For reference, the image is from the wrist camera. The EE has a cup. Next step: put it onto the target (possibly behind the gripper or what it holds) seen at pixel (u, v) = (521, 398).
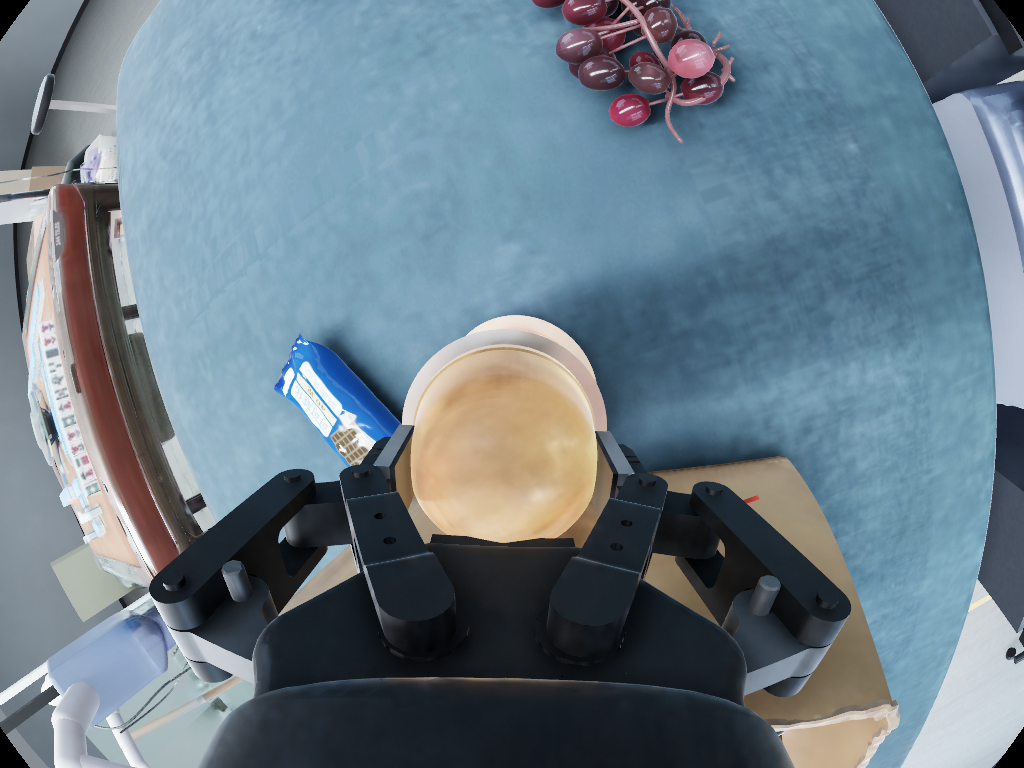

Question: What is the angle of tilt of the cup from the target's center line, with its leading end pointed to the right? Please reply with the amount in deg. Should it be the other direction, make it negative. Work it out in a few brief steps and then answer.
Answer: Leading end at (508, 436)
50 mm back along its center line: (509, 496)
If it were straight, that would be at (459, 490)
The difference has a component of 48.0 px to the right
At about 2.96 px/mm, that's 48.0 / 2.96 = 16.2 mm
Its back end leans asin(16.2 / 50) = 19° that way, so its leading end points to the left
Final answer: -19
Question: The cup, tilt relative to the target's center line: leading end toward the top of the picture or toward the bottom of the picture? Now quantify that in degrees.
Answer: 0°
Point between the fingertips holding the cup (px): (504, 454)
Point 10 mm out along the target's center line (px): (515, 403)
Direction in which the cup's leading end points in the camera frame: [-0.01, -0.26, 0.96]
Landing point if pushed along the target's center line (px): (540, 401)
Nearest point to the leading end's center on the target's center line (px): (485, 432)
